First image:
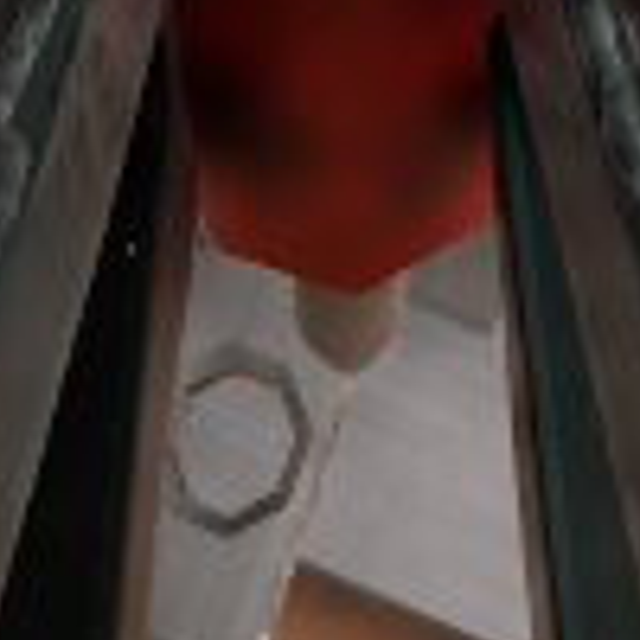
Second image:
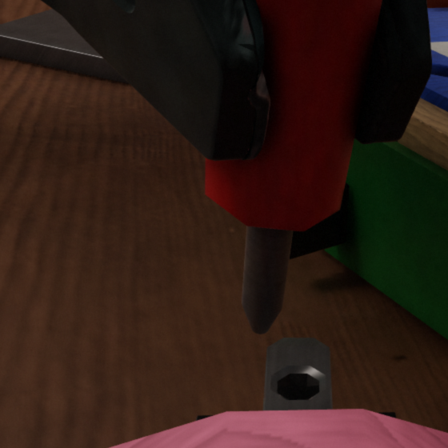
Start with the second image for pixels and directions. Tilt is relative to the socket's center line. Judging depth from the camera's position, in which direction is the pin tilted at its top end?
Toward the camera's position

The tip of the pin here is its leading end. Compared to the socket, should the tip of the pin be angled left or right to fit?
Right.

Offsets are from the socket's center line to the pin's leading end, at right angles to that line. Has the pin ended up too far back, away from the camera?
No

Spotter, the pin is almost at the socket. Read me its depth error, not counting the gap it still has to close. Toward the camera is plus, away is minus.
+5 mm

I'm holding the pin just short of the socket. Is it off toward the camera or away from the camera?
It's off toward the camera.

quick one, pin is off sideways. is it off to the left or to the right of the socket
to the left

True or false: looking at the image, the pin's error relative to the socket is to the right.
False

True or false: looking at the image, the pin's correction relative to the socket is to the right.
True
